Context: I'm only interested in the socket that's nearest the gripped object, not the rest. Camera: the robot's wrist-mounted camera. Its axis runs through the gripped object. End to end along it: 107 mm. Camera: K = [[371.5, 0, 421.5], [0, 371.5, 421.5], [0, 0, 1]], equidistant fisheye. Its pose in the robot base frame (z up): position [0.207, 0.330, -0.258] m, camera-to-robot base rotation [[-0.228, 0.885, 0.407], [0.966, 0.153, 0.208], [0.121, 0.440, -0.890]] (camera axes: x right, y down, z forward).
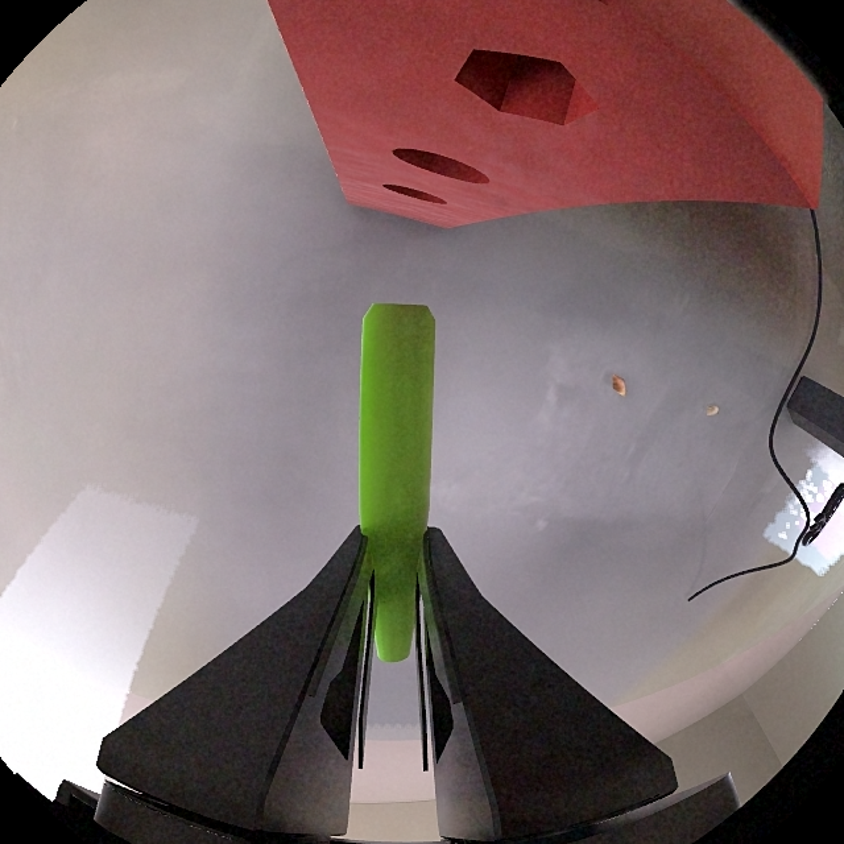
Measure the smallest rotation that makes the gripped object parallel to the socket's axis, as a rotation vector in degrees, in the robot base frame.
[0, 9, -12]
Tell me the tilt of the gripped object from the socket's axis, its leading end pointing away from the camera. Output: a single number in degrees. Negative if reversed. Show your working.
If it were straight, the gripped object would be seen about 97° from end-on
It's seen about 89° from end-on
Its back end leans 97 - 89 = 8° nearer to the camera, so its leading end points further from the camera
Answer: 8
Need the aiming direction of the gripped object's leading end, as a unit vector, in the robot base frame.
[-0.97, -0.16, -0.16]
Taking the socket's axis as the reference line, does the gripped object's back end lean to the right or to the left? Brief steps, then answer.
Leading end at [400, 304]
50 mm back along its center line: [394, 513]
If it were straight, that would be at [354, 493]
The difference has a component of 42.4 px to the right
At about 3.88 px/mm, that's 42.4 / 3.88 = 10.9 mm
Its back end leans asin(10.9 / 50) = 13° that way, so its leading end points to the left
Answer: Right
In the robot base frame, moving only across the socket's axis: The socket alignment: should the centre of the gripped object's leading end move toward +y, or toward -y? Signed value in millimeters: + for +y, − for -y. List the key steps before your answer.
Move to the right ≈ 0.4 mm, along [0.04, 0.99, 0.10]
Move further from the camera ≈ -3.4 mm, along [0.00, 0.10, -0.99]
y: 0.4 × 0.99 + -3.4 × 0.1 = 0.1 mm
Answer: 0.1
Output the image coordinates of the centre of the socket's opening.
[442, 166]
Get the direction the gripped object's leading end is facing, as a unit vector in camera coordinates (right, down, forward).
[0.04, -0.96, -0.29]
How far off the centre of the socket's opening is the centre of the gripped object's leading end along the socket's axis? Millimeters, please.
30.6 mm
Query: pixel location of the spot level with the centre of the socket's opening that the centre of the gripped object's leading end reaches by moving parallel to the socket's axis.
[439, 169]
